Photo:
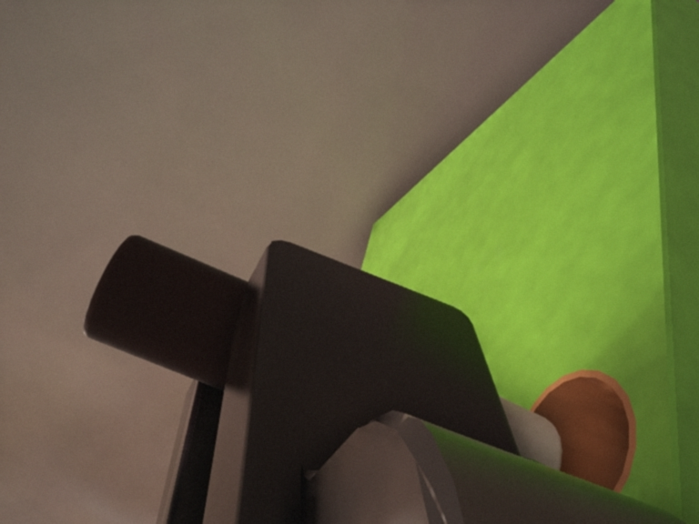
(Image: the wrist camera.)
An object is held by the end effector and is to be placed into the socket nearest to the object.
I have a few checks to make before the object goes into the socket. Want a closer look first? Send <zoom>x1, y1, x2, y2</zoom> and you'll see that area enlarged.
<zoom>390, 244, 670, 524</zoom>
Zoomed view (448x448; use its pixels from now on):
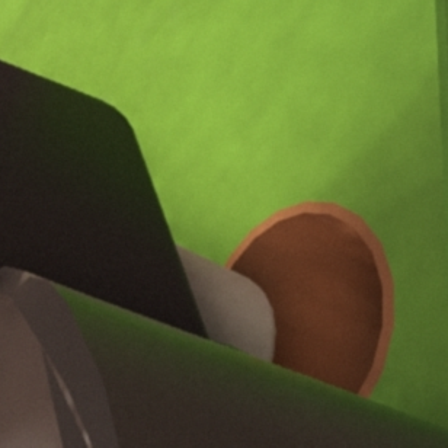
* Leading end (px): (227, 356)
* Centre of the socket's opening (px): (286, 325)
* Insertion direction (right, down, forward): [0.86, 0.42, 0.27]
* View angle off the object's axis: 57°
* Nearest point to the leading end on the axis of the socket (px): (250, 310)
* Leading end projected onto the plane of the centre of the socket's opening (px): (262, 371)

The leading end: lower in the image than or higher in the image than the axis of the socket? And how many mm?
Lower, 3.2 mm

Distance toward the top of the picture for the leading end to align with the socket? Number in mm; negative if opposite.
+3.2

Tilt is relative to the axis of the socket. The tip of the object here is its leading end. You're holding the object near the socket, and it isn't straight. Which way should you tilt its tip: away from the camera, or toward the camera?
away

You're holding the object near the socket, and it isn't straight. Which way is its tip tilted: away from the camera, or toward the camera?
toward

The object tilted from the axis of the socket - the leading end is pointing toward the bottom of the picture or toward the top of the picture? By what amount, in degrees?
Down, 1°

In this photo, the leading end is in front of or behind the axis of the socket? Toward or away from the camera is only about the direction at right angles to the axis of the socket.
Behind

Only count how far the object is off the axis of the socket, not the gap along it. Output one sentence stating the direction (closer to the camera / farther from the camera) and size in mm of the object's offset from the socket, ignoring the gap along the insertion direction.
The object is 0.6 mm farther from the camera.
